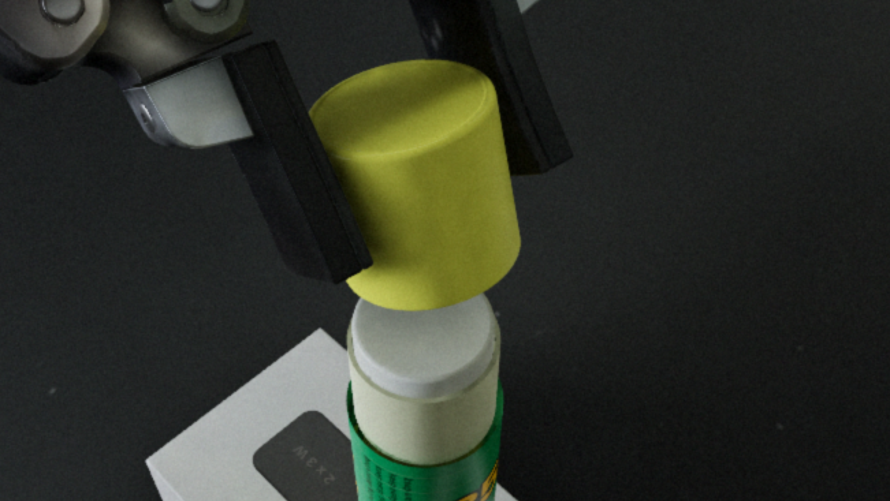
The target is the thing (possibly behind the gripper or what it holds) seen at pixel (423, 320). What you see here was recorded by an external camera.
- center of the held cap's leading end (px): [431, 251]
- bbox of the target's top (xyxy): [350, 264, 495, 381]
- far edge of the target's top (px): [422, 264]
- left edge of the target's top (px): [350, 320]
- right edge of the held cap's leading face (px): [520, 238]
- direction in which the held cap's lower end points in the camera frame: [0.19, 0.80, 0.57]
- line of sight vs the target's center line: 36 degrees
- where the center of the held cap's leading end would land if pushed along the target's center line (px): [431, 288]
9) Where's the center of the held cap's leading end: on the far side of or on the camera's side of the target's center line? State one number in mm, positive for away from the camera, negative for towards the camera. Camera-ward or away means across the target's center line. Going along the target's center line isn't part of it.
7
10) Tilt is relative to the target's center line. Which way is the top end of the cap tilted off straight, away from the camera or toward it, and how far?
Away from the camera, 13 degrees
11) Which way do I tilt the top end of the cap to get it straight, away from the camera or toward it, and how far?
Toward the camera, 13 degrees
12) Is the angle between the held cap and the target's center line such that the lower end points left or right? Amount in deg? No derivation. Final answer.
10 degrees right
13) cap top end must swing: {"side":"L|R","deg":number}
{"side":"R","deg":10}
